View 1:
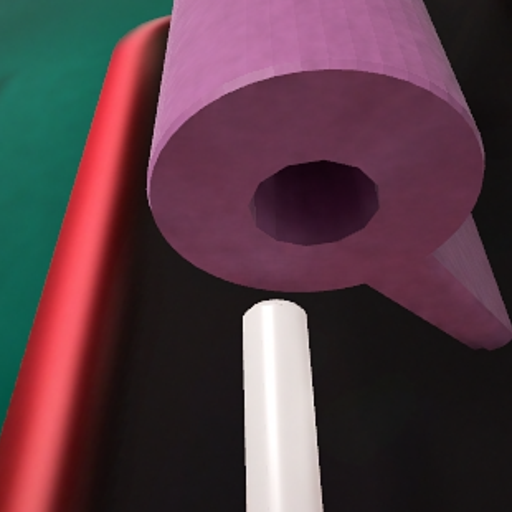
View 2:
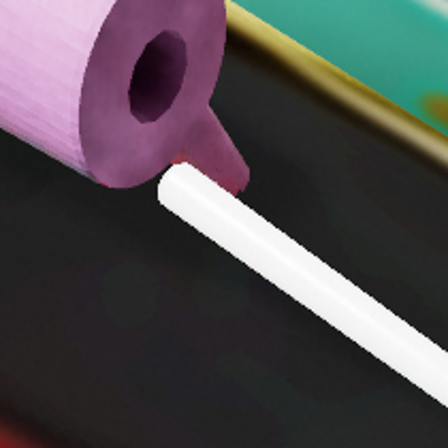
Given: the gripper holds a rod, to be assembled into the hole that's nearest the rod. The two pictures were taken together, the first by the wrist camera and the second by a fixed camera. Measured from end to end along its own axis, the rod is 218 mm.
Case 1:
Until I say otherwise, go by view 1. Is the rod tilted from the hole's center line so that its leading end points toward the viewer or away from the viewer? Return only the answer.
toward

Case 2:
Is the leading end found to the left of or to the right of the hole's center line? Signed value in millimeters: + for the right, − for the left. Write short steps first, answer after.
Leading end at (274, 307), hole at (314, 207)
Gap along the axis ≈ 3.2 mm
Pushed straight in, it lands at (272, 271)
Its miss has a component of 46.6 px to the left
Scale that way ≈ 13.84 px/mm
Offset = 46.6 / 13.84 = 3.4 mm
So: -3.4

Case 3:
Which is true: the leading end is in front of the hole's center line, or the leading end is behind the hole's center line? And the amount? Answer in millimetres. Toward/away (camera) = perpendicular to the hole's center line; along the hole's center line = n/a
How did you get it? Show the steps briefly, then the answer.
View 1: leading end at (274, 307), hole at (314, 207)
View 2: leading end at (168, 179), hole at (158, 77)
Let g be the gap along the axis, d the offset away from view 1's camera, and s the offset to the right in view 1
s ≈ -3.4 mm
In view 1 it looks 7.1 mm out along the axis: 0.77 g + 0.64 d + 0.04 s = 7.1
In view 2 it looks 7.8 mm across the axis (down is positive): 0.75 d - 0.67 s = 7.8
Solving: g = 3.3 mm, d = 7.4 mm
So: 7.4 mm behind

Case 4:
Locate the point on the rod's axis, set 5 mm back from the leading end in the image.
(277, 376)

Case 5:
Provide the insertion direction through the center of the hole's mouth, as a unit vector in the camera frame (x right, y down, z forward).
[-0.03, -0.77, 0.64]

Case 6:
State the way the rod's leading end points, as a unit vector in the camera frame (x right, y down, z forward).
[-0.04, -0.86, 0.50]

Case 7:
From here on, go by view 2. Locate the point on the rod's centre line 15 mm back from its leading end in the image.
(304, 277)

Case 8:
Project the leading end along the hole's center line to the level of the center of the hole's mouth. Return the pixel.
(137, 161)

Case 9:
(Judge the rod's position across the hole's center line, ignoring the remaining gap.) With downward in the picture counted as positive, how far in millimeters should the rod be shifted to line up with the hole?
-7.7 mm

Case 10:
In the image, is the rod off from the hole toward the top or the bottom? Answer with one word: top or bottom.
bottom
